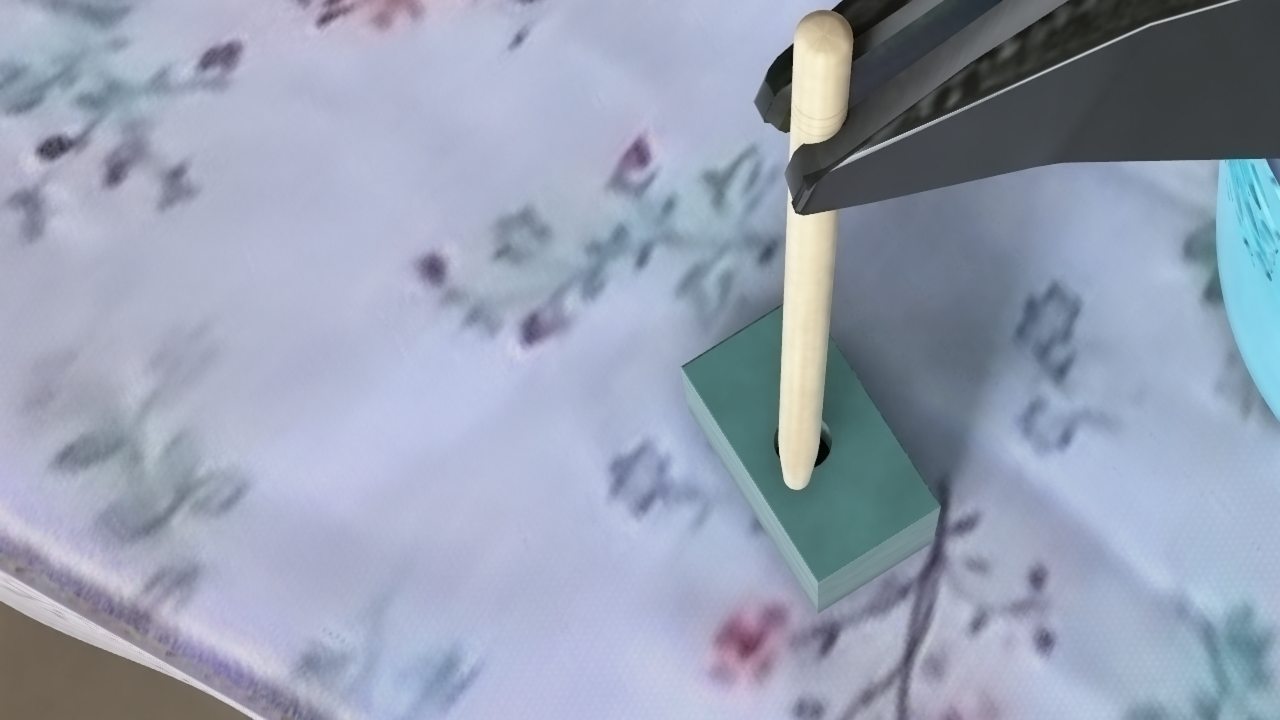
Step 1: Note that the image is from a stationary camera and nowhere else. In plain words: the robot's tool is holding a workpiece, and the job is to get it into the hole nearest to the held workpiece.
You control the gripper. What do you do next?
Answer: Tilt the workpiece's back end 4° down in the image, pivoting on its leading end. Shift the workpiece 6.2 mm up in the image. Then push it straight in.
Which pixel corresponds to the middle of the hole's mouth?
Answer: (802, 441)
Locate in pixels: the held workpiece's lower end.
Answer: (796, 478)
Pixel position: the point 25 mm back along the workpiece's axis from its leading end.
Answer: (799, 437)
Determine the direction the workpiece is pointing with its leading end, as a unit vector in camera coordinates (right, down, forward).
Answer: [0.02, 0.25, 0.97]
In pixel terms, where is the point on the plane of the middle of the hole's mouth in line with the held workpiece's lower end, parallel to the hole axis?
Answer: (796, 484)
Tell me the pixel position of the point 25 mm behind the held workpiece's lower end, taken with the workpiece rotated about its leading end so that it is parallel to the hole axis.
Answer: (795, 450)
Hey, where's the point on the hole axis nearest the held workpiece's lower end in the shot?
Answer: (802, 434)
